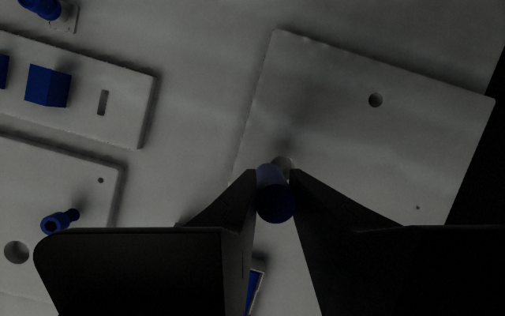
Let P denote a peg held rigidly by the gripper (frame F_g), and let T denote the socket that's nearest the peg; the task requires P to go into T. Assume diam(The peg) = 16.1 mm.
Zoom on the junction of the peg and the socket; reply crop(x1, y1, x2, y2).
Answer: crop(200, 120, 310, 230)
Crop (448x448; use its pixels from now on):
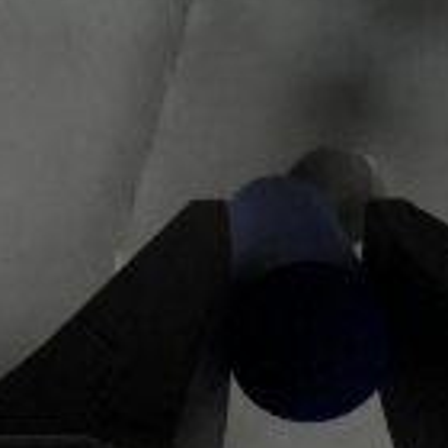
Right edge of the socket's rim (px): (387, 196)
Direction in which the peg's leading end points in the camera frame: [0.00, -0.15, 0.99]
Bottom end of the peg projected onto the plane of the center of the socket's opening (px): (268, 206)
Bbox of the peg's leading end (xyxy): [221, 174, 332, 283]
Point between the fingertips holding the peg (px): (283, 243)
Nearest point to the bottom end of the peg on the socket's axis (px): (351, 218)
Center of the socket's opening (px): (335, 197)
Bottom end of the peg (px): (276, 229)
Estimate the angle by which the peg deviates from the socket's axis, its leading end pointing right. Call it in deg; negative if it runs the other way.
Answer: 1
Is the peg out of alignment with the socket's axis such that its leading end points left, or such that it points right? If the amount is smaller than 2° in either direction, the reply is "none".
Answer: none
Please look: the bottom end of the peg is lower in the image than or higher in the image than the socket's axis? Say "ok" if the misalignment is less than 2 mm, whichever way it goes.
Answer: ok
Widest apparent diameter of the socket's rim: 105 px
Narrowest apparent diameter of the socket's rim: 102 px
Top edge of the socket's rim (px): (336, 144)
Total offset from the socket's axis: 0.0109 m
